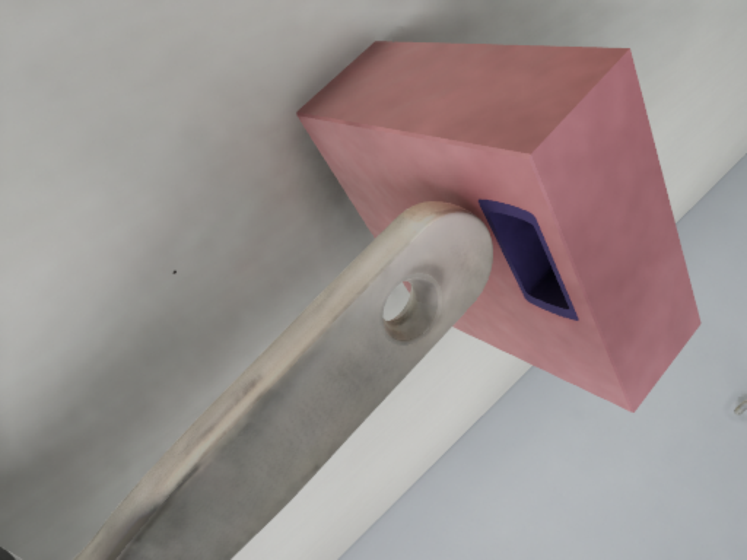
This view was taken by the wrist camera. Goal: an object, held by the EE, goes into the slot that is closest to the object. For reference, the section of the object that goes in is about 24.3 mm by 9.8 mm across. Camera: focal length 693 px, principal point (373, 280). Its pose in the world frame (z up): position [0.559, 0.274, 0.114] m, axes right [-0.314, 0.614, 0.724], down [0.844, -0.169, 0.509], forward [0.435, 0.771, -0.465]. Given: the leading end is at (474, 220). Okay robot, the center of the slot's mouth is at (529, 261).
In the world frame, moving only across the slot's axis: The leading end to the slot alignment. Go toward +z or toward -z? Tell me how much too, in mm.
+z, 13 mm
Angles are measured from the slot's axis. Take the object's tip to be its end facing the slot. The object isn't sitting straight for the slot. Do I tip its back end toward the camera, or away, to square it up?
Toward
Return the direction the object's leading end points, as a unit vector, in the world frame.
[-0.73, 0.68, 0.05]
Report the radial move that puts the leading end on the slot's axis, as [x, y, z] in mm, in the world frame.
[3.5, 3.2, 13.1]
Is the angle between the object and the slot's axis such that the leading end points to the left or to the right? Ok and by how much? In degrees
Right, 1°
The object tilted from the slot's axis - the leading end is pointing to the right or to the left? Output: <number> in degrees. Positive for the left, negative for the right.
-1
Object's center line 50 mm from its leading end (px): (304, 398)
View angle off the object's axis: 70°
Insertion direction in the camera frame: [0.67, -0.69, 0.28]
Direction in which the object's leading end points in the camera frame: [0.68, -0.70, 0.19]
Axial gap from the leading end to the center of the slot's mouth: 1 mm
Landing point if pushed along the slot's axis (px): (477, 218)
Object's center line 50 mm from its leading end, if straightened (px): (307, 399)
